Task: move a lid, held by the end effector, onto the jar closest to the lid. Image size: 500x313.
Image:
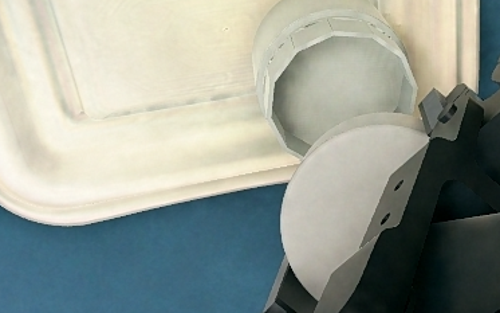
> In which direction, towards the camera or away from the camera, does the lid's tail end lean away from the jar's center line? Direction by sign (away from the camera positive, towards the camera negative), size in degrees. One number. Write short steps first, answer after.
Leading end at [386, 205]
10 mm back along its center line: [385, 219]
If it were straight, that would be at [395, 227]
The difference has a component of 10.1 px towards the camera
At about 3.0 px/mm, that's 10.1 / 3.0 = 3.4 mm
Its tail end leans asin(3.4 / 10) = 20° that way, so its leading end points away from the camera
Final answer: -20

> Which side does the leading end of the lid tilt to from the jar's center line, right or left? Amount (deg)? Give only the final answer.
Right, 10°

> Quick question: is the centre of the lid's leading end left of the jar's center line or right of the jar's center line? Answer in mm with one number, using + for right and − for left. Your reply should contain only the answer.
0.4

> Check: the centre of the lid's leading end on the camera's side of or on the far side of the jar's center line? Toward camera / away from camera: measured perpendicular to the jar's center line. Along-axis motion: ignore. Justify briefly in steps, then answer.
Leading end at [386, 205], jar at [343, 103]
Gap along the axis ≈ 29.5 mm
Pushed straight on, it lands at [365, 152]
Its miss has a component of 53.6 px away from the camera
Scale that way ≈ 2.75 px/mm
Offset = 53.6 / 2.75 = 19.5 mm
Final answer: Far side

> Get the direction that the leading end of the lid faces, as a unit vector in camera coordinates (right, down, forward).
[0.06, -0.13, 0.99]
